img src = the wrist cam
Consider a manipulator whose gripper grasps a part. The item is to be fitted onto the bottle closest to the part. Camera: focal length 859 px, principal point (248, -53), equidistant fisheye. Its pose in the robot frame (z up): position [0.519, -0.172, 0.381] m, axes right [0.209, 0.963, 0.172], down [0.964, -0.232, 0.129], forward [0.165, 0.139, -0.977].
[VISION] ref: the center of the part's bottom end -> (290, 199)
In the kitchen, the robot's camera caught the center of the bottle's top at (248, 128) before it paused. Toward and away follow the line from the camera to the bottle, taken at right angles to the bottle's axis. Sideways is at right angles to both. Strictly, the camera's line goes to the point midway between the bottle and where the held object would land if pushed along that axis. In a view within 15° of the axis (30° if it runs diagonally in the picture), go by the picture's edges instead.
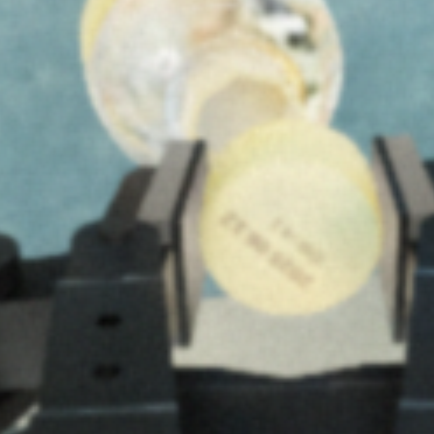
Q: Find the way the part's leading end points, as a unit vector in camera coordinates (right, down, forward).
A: [0.04, -0.15, 0.99]
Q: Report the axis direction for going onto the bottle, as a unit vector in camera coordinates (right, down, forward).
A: [-0.17, -0.13, 0.98]
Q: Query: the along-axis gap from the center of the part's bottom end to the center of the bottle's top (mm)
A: 25
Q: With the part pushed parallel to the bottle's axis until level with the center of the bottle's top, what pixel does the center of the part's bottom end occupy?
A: (264, 150)
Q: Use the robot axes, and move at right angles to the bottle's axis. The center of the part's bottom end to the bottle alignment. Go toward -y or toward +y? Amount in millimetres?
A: 2 mm -y
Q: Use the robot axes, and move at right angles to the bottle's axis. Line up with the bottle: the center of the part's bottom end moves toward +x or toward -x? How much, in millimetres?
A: 6 mm -x
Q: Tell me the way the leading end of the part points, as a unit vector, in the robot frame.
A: [0.03, 0.21, -0.98]
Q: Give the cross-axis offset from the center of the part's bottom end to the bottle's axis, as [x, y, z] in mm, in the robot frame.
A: [-5.6, -2.2, 0.0]
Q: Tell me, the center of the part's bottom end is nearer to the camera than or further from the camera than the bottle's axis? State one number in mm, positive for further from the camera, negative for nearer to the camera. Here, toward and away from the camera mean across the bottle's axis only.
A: 6
